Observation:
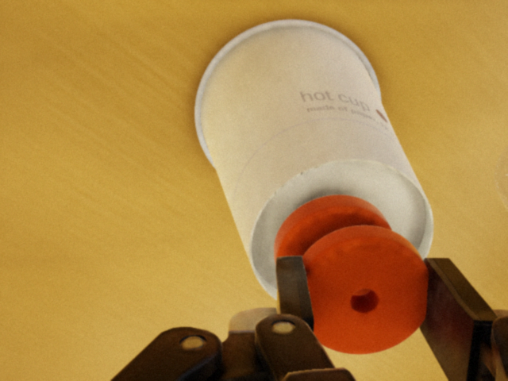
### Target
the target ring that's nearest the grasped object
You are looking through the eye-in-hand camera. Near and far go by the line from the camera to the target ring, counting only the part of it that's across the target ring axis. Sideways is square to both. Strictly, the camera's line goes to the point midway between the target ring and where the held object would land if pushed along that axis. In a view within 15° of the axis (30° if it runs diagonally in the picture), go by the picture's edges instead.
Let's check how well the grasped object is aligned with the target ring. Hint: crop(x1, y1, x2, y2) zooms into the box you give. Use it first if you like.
crop(260, 130, 490, 360)
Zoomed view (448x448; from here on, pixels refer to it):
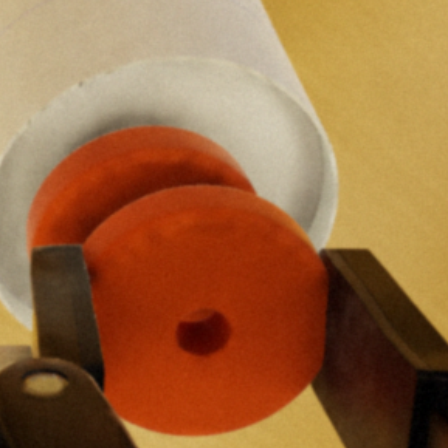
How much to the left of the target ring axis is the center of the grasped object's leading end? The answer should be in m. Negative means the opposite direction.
-0.0033
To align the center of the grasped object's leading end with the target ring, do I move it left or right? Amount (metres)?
0.0033 m left
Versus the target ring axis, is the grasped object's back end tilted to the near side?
Yes
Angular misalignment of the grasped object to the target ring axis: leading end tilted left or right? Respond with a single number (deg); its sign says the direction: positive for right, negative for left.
2.9
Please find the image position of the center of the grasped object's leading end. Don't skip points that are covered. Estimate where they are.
(191, 294)
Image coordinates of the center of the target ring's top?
(152, 257)
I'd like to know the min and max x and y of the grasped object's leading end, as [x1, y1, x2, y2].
[63, 181, 319, 398]
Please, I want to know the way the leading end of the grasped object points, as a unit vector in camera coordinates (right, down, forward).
[-0.01, -0.40, 0.92]
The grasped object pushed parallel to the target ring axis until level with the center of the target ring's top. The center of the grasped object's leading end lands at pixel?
(171, 247)
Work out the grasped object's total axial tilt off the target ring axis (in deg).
7.7
